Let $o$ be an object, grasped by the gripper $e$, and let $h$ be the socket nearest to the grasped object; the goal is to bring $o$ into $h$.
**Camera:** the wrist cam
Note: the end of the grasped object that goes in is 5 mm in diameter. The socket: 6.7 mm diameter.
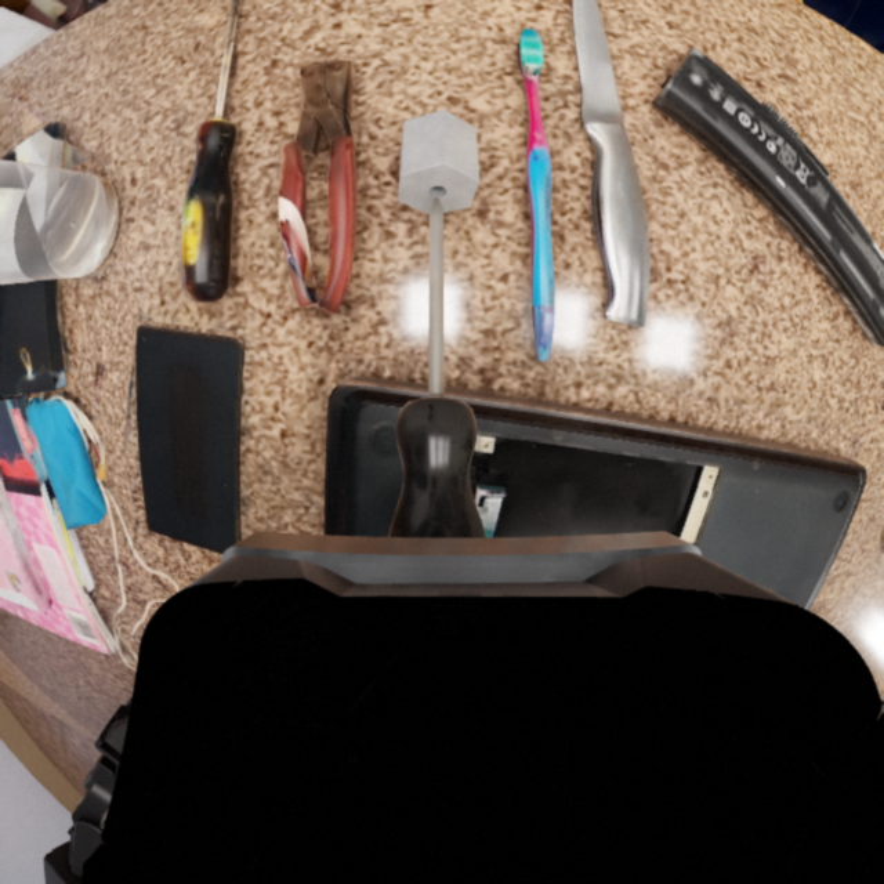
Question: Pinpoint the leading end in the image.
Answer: [436, 198]
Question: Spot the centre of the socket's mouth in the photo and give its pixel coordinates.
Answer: [437, 191]
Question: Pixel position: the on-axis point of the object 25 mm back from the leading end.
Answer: [436, 254]
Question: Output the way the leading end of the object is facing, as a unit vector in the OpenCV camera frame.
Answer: [-0.01, -1.00, 0.10]
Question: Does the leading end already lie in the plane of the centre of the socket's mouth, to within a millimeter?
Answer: Yes
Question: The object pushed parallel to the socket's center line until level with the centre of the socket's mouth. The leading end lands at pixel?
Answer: [436, 197]
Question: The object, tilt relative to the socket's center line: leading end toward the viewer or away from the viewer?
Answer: Toward
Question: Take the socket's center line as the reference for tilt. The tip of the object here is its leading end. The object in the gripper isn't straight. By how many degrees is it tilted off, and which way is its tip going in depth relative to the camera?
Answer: 2°, tip toward the camera
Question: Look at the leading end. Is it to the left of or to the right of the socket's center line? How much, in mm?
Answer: Left, 0.5 mm
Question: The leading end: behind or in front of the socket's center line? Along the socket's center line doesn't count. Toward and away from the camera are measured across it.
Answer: Behind
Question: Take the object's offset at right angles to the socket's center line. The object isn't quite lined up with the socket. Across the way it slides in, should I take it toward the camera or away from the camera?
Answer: toward
